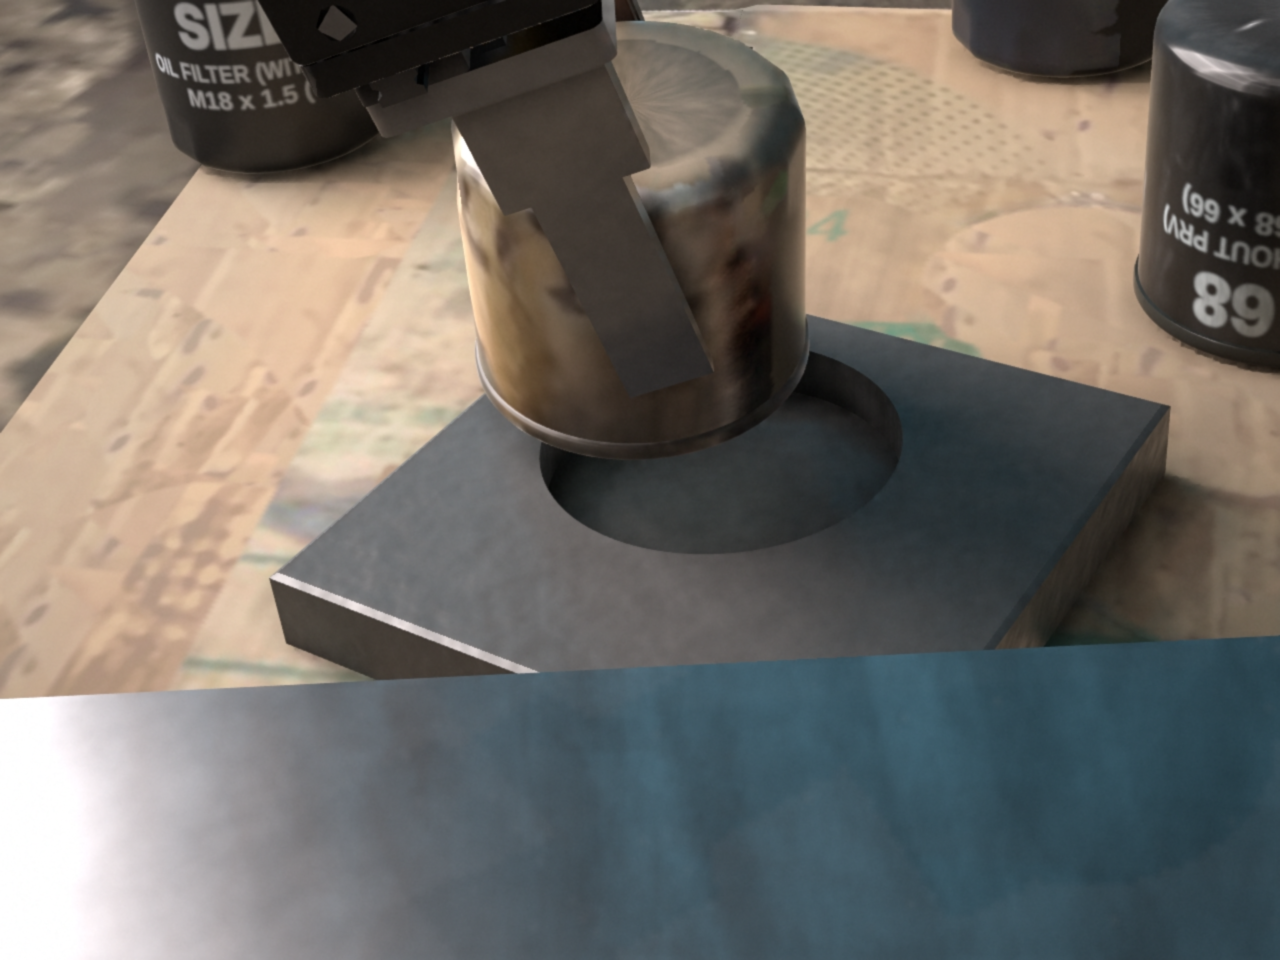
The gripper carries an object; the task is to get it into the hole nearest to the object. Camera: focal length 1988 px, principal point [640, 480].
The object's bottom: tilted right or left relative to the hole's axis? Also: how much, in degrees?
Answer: 1.8 degrees left
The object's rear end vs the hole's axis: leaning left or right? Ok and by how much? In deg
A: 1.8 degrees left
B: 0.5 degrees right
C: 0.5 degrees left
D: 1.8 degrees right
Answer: D
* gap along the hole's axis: 11.3 mm
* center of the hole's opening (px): [719, 440]
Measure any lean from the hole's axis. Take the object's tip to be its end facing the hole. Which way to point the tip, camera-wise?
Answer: Toward the camera.
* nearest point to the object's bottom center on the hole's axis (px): [716, 393]
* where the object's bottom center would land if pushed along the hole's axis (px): [647, 398]
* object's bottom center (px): [642, 353]
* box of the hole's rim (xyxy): [540, 342, 903, 554]
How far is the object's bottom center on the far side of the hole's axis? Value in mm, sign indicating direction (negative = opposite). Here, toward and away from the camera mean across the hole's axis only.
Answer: +17.4
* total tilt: 7.4 degrees
